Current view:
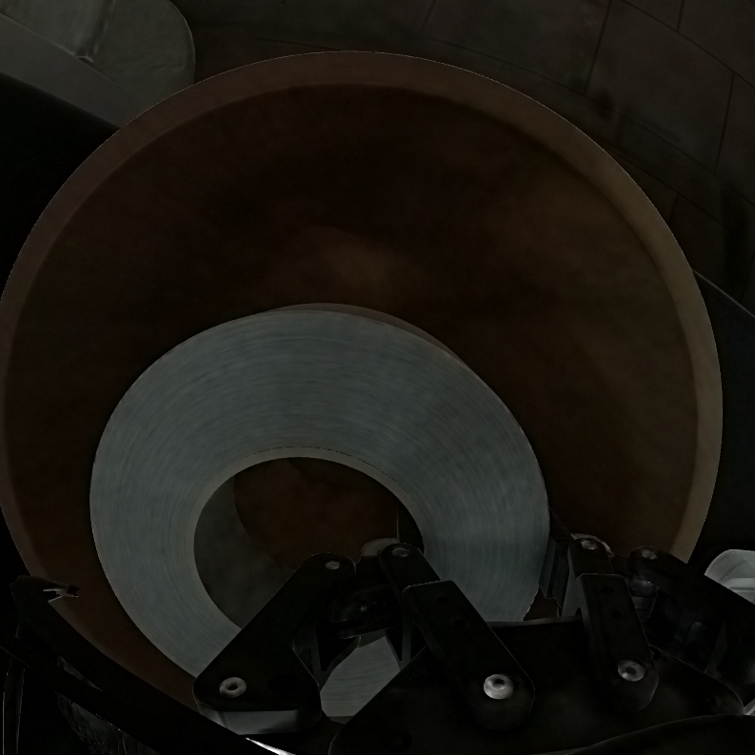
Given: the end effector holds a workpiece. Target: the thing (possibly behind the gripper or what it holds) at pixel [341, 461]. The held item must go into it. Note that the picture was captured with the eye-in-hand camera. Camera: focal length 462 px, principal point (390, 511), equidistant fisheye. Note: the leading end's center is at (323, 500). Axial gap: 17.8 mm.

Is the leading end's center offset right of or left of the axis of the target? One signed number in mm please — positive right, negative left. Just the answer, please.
-3
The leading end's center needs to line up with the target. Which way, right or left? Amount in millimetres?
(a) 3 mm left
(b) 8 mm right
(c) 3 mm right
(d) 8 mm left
c
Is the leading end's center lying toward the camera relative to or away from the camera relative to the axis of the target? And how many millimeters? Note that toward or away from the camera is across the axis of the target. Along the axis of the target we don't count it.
Away, 12 mm
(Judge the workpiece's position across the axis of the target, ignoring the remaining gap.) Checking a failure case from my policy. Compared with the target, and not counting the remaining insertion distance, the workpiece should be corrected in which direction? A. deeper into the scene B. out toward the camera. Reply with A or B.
B
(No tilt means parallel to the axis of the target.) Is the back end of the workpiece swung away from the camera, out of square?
Yes
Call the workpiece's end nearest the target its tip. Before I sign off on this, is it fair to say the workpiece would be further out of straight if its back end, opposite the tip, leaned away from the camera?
Yes
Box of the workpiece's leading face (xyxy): [148, 303, 512, 640]
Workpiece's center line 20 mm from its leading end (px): (317, 524)
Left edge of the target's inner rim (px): (84, 399)
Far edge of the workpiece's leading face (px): (291, 635)
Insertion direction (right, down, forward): [-0.02, -0.44, 0.90]
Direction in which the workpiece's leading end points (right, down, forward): [-0.02, -0.47, 0.88]
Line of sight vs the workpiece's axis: 27°
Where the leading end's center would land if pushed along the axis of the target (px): (327, 483)
